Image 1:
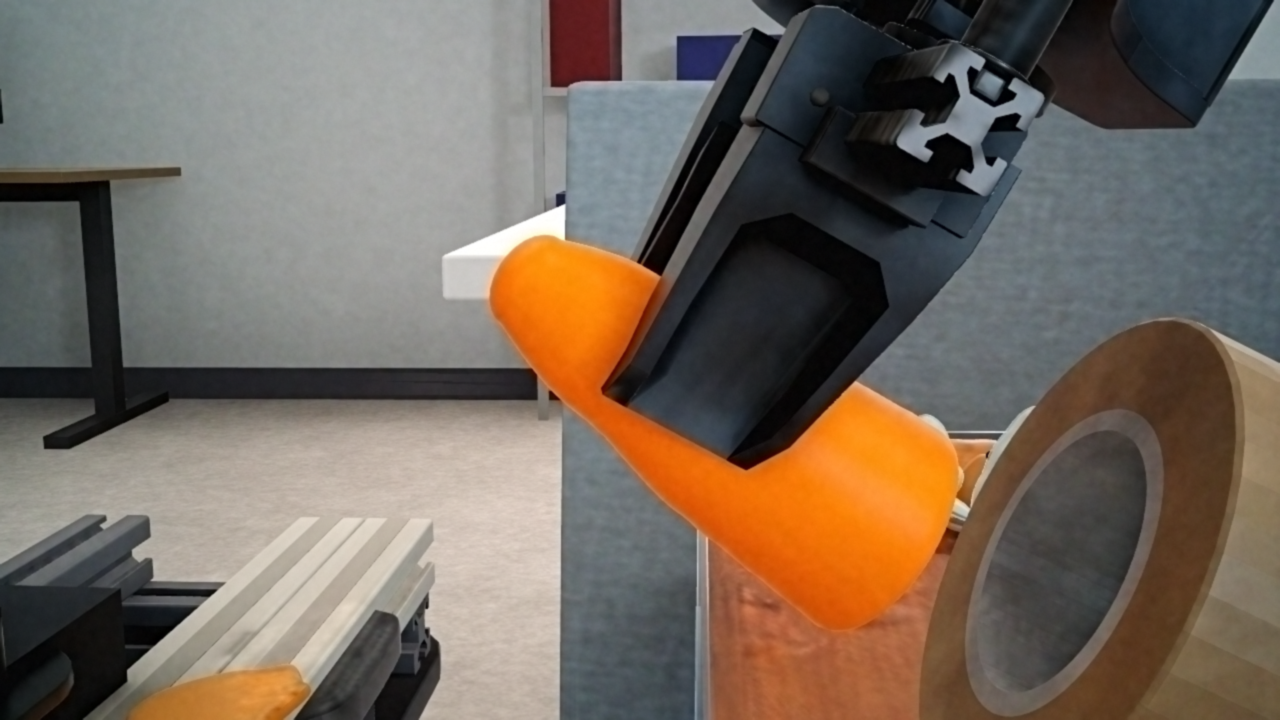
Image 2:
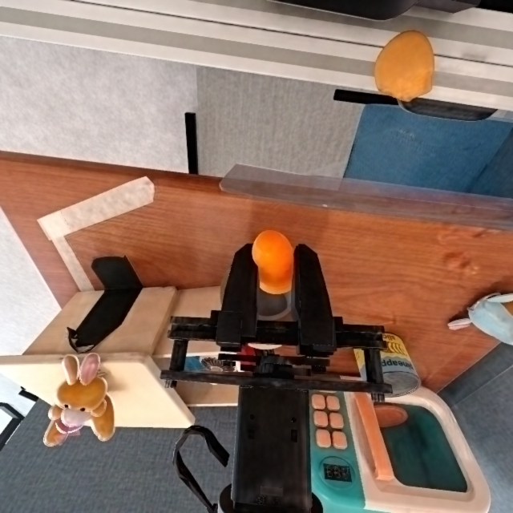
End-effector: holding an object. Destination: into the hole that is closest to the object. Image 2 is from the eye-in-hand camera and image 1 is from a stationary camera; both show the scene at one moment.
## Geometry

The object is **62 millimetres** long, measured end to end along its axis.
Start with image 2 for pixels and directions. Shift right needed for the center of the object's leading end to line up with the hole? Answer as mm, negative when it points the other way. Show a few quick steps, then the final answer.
Leading end at (277, 271), hole at (267, 291)
Gap along the axis ≈ 20.1 mm
Pushed straight in, it lands at (275, 282)
Its miss has a component of 6.3 px right
Scale that way ≈ 1.36 px/mm
Offset = 6.3 / 1.36 = 4.6 mm
Answer: -4.6
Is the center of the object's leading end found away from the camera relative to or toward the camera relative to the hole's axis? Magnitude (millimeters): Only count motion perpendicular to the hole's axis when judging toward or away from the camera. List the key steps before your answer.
Image 2: leading end at (277, 271), hole at (267, 291)
Image 1: leading end at (883, 529), hole at (1055, 556)
Let g be the gap along the axis, d the offset away from image 2's camera, and s the offset to the right in image 2
s ≈ 4.6 mm
In image 2 it looks 13.7 mm out along the axis: 0.32 g + 0.95 d - 0.04 s = 13.7
In image 1 it looks 20.9 mm out along the axis: 0.91 g + 0.11 d + 0.41 s = 20.9
Solving: g = 19.9 mm, d = 7.9 mm
Answer: Away, 7.9 mm
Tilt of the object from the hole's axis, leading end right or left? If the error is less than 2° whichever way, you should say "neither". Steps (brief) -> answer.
Leading end at (277, 271)
50 mm back along its center line: (268, 244)
If it were straight, that would be at (285, 232)
The difference has a component of 14.3 px left
At about 2.07 px/mm, that's 14.3 / 2.07 = 6.9 mm
Its tail end leans asin(6.9 / 50) = 8° that way, so its leading end points right
Answer: Right
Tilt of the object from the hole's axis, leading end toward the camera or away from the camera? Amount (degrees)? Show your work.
Leading end at (277, 271)
50 mm back along its center line: (268, 244)
If it were straight, that would be at (285, 232)
The difference has a component of 13.8 px toward the camera
At about 1.78 px/mm, that's 13.8 / 1.78 = 7.8 mm
Its tail end leans asin(7.8 / 50) = 9° that way, so its leading end points away from the camera
Answer: Away, 9°
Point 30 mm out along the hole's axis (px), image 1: (850, 460)
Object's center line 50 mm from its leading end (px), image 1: (572, 335)
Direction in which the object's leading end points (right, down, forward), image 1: [0.82, 0.51, 0.26]
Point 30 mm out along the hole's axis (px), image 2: (269, 276)
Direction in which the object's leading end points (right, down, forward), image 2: [0.16, 0.32, 0.93]
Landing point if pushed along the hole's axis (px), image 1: (1015, 591)
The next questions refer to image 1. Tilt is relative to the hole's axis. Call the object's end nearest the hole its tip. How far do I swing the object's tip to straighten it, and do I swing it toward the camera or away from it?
10°, toward the camera
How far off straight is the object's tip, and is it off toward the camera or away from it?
10°, away from the camera
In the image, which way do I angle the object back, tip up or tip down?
Tip up
